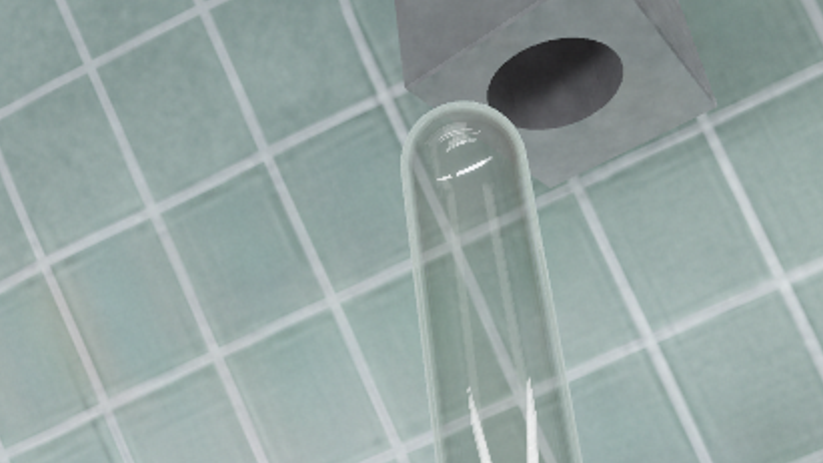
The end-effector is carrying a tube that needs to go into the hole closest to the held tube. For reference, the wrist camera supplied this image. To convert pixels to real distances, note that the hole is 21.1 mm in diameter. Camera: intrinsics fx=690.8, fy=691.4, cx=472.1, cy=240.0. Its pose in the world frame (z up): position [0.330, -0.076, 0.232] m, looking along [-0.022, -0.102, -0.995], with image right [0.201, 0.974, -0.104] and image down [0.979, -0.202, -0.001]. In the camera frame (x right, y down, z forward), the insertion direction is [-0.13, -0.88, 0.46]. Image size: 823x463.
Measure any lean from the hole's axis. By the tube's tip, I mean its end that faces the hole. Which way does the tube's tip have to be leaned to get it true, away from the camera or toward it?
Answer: Away
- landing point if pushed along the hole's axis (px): [454, 106]
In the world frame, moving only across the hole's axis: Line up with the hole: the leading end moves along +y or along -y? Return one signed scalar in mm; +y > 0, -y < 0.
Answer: 15.7
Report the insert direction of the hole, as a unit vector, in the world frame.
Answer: [-0.90, 0.00, -0.44]
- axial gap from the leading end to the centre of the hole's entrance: 0.6 mm
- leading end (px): [455, 109]
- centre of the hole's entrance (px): [555, 87]
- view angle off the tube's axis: 61°
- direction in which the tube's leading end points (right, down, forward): [-0.14, -0.94, 0.31]
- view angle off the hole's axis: 52°
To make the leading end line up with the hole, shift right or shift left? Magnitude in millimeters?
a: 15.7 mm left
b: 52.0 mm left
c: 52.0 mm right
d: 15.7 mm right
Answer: d
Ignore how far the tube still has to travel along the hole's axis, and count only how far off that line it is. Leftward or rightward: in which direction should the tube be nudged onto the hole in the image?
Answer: Rightward
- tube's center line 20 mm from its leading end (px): [473, 231]
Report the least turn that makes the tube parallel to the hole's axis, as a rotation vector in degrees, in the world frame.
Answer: [-1, -9, 1]
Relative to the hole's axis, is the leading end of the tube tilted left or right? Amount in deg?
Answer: 1° right
